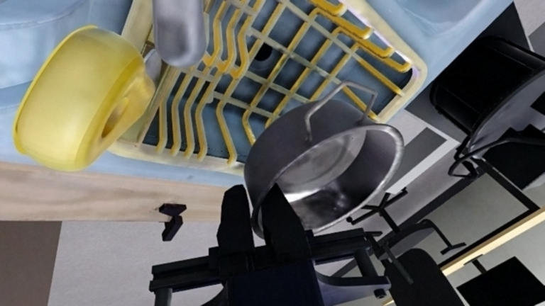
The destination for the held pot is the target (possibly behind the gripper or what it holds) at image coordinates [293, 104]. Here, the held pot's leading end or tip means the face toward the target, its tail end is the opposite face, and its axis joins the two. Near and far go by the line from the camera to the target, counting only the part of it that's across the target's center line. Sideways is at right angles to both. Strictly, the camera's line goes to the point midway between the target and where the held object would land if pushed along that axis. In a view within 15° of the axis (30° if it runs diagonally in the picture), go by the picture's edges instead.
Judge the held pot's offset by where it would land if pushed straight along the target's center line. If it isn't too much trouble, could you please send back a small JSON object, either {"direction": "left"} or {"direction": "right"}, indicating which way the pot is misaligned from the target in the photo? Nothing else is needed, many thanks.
{"direction": "left"}

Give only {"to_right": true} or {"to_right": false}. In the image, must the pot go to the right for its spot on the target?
{"to_right": true}

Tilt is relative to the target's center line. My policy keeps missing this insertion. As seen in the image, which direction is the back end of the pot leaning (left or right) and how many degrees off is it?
Right, 3 degrees

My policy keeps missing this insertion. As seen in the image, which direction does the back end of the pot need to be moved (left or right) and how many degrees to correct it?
Left, 3 degrees

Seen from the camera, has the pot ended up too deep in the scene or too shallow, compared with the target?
Too deep

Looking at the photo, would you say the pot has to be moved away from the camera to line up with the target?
No
